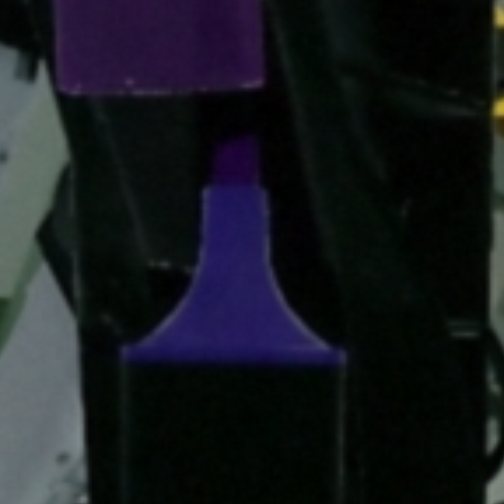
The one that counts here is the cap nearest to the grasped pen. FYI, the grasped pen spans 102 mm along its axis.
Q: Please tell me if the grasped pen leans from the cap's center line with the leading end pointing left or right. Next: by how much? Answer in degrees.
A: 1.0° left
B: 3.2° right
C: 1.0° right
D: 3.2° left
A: B
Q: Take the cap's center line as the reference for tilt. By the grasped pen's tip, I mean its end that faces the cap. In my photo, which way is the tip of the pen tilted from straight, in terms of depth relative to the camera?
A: Away from the camera
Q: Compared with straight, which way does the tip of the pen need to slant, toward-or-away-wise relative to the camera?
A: Toward the camera
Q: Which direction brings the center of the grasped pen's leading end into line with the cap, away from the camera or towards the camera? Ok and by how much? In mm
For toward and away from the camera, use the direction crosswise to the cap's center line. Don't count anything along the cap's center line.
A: Can't tell exactly from this view: probably between 6 mm away and 25 mm away. I'd look again from closer, or from another side.
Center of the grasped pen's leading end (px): (237, 135)
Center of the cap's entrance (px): (161, 86)
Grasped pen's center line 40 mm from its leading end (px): (232, 462)
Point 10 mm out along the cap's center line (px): (165, 165)
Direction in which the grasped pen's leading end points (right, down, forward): [0.02, -1.00, -0.07]
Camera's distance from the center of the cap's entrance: 16.4 cm
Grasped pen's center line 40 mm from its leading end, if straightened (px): (248, 455)
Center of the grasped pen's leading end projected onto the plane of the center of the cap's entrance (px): (235, 74)
